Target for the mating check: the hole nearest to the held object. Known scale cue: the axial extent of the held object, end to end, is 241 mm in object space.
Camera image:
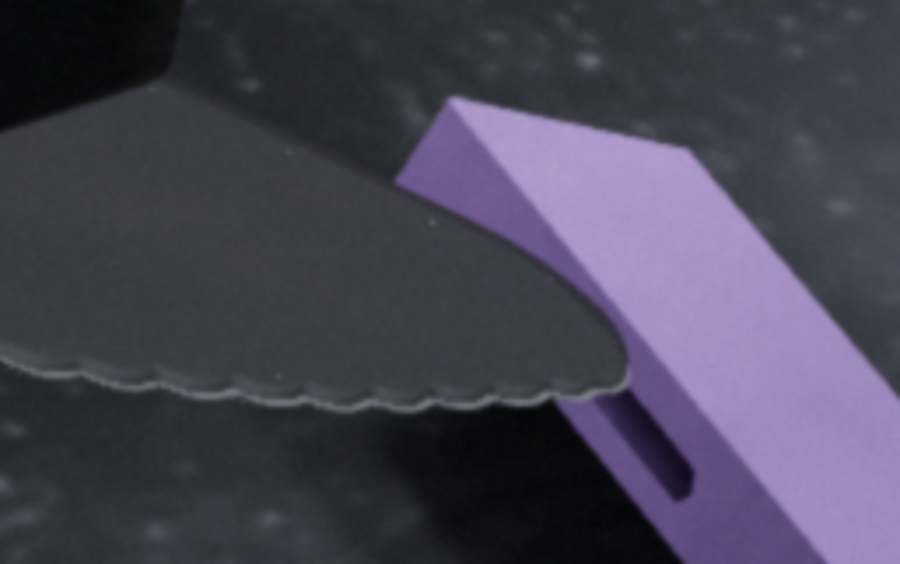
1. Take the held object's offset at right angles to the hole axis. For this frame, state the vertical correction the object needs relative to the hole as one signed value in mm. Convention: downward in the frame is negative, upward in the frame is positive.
-5.8 mm
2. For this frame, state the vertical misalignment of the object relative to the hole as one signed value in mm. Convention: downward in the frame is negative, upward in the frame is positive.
+5.8 mm
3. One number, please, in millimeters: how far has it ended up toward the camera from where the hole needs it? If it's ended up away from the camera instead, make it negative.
+6.6 mm
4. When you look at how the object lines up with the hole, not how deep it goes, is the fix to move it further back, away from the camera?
Yes
